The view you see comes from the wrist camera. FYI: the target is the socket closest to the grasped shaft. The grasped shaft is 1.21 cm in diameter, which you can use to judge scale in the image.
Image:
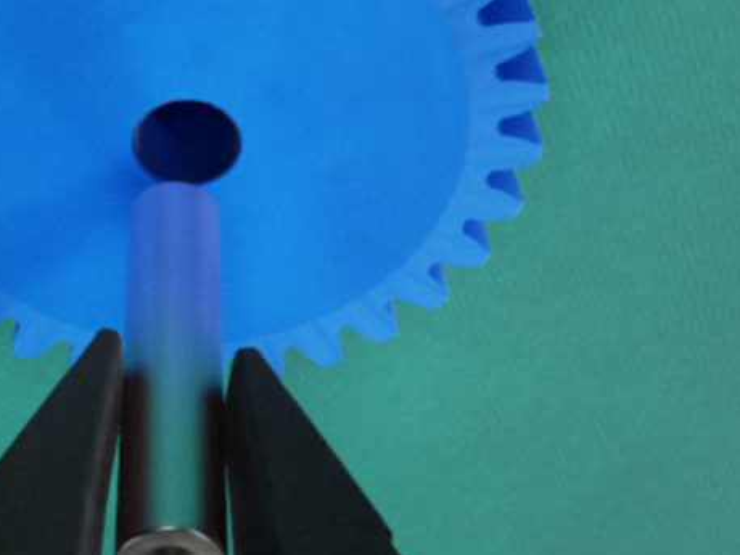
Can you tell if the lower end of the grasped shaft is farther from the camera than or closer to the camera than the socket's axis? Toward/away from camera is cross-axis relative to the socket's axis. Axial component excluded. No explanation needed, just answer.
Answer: Farther

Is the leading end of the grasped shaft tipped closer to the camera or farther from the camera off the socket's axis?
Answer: Closer

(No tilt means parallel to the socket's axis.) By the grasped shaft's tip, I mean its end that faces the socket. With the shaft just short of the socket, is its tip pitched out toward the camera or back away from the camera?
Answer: Out toward the camera

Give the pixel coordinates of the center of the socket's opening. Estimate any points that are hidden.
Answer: (186, 144)

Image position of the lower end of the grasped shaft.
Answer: (173, 212)

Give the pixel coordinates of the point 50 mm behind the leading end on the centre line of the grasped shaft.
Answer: (171, 535)

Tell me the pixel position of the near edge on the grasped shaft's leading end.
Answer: (173, 179)

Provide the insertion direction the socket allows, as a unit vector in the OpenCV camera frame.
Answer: [0.00, -0.60, 0.80]

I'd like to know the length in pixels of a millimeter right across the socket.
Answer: 7.3

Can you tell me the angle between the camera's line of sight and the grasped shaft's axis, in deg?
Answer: 44.0°

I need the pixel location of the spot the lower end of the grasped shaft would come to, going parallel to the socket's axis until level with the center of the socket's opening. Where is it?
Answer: (174, 181)
